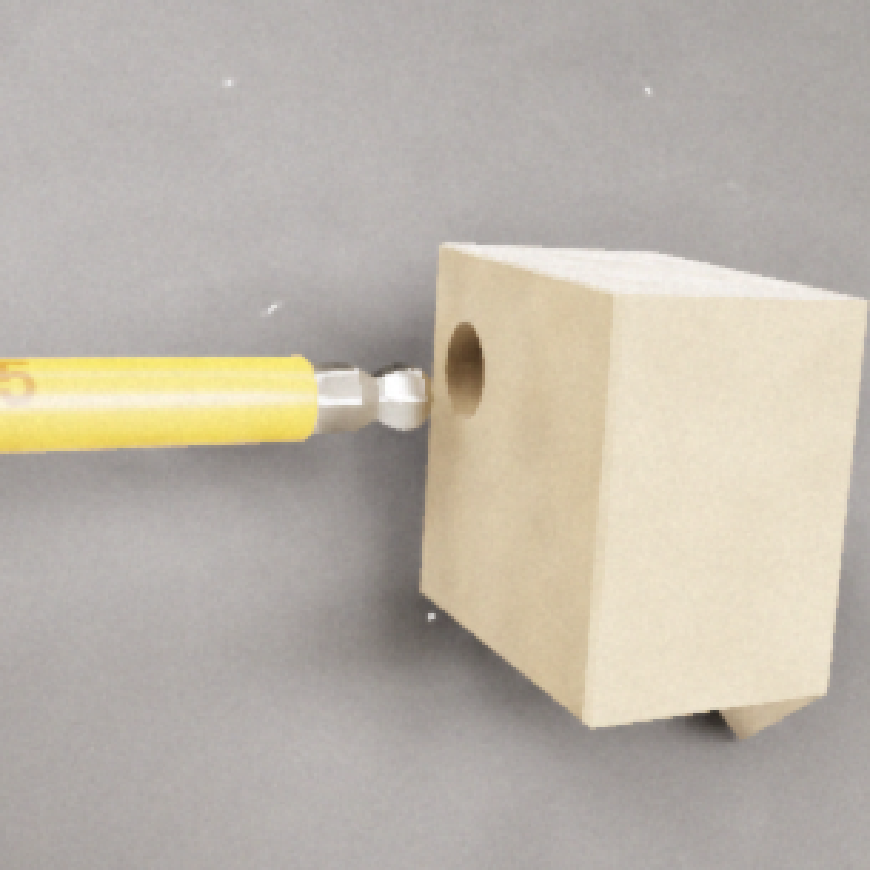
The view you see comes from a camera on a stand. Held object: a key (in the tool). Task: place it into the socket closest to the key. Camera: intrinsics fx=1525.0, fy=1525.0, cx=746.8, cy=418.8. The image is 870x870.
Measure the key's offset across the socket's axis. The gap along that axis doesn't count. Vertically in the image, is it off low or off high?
Low
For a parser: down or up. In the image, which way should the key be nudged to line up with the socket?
up
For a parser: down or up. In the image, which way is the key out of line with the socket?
down
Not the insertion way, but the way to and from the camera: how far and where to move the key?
4.2 mm closer to the camera
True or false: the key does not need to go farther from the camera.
True
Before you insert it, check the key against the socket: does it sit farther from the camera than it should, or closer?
Farther
